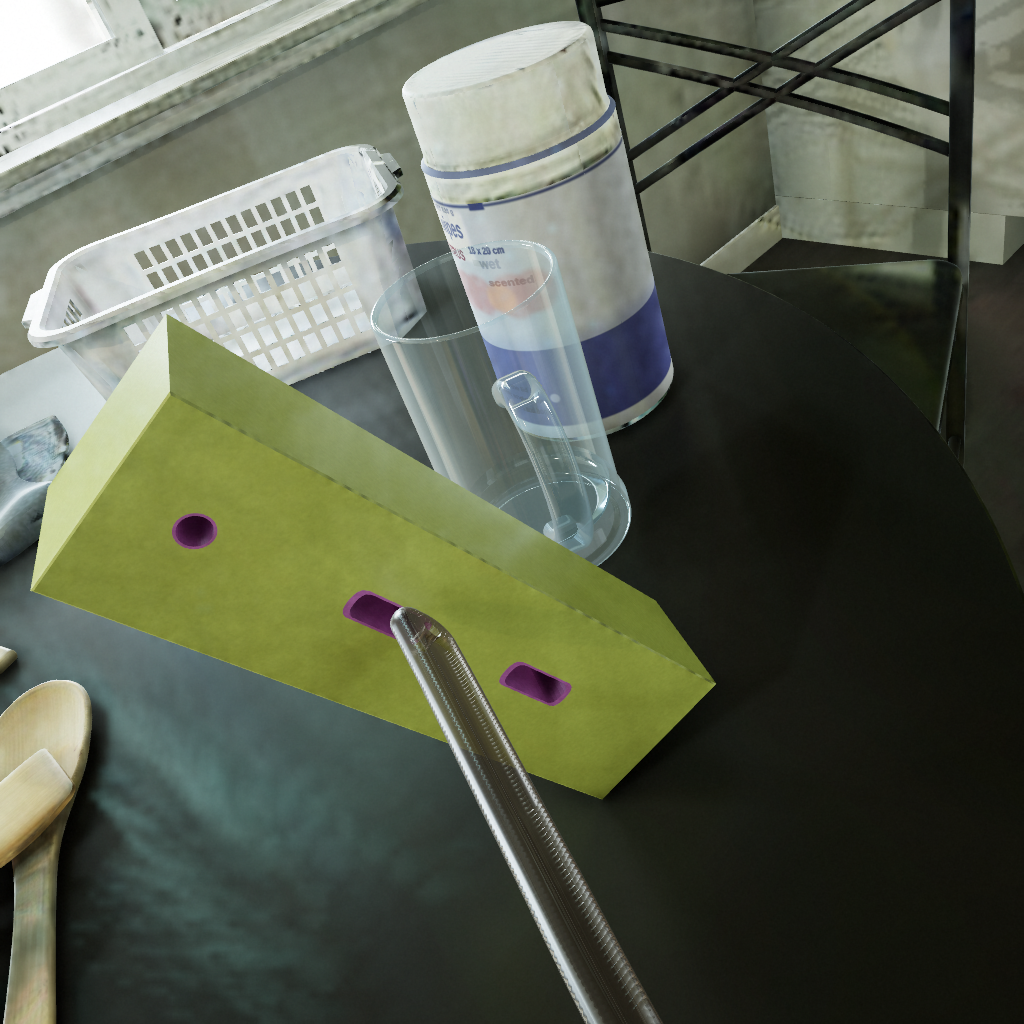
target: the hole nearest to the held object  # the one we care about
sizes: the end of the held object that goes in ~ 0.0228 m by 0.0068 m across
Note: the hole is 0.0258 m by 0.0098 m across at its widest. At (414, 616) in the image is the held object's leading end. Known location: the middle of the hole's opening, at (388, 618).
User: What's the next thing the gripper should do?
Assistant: Tilt the held object's tail end 4° left, pivoting on its leading end. Roll it 2° counterclockwise, as seen from its tail end. Move the held object 7 mm left. Then slide it straight in.
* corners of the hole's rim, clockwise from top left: (364, 591), (430, 621), (411, 643), (345, 614)
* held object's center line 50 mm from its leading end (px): (471, 727)
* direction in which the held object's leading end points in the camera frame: [-0.38, -0.49, 0.78]
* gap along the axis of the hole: 5 mm
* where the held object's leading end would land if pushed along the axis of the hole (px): (410, 607)
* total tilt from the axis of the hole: 4°
